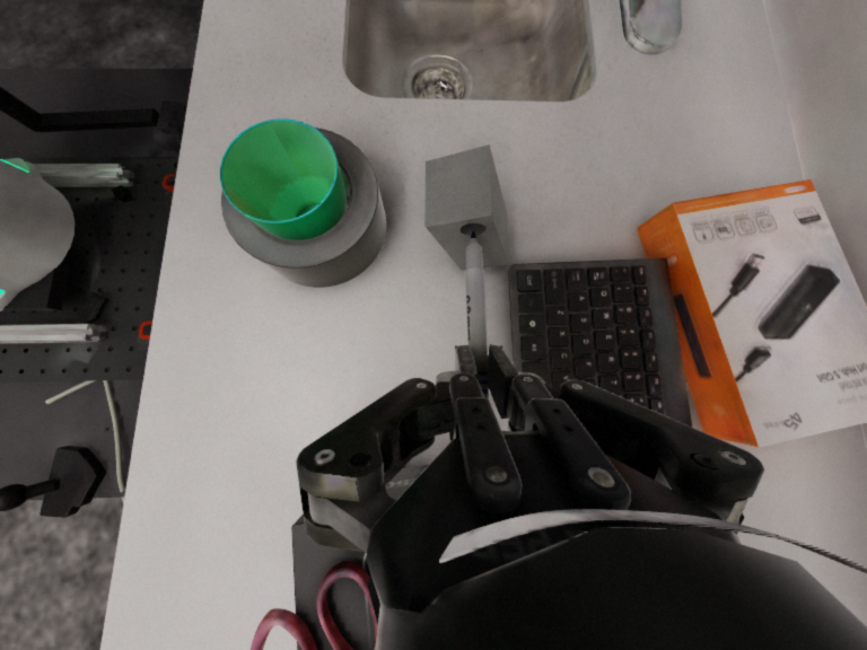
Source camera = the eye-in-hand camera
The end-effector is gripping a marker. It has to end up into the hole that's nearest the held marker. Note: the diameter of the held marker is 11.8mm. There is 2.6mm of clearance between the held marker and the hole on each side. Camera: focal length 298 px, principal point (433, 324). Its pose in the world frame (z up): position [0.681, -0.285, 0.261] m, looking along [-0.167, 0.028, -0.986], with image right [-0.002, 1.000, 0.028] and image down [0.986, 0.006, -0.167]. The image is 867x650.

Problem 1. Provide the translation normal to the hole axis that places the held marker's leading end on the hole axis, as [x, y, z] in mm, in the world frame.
[0.0, 0.0, -0.3]
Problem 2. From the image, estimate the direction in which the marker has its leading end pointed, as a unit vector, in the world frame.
[-0.99, 0.01, -0.12]
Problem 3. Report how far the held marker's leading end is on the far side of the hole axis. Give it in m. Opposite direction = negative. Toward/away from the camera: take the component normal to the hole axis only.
0.000
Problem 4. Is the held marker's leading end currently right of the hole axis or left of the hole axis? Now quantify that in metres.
0.000 m
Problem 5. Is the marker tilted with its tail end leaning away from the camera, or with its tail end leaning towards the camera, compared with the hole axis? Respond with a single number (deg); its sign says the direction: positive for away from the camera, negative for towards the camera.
-7
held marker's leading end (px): (473, 230)
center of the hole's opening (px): (473, 229)
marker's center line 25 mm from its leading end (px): (474, 265)
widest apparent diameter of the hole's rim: 26 px
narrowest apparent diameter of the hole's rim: 12 px
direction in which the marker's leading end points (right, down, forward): [0.00, -0.96, 0.28]
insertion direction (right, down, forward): [0.01, -0.99, 0.17]
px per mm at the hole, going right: 1.5
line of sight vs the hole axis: 63°
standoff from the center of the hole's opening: 0.001 m
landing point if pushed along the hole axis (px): (473, 229)
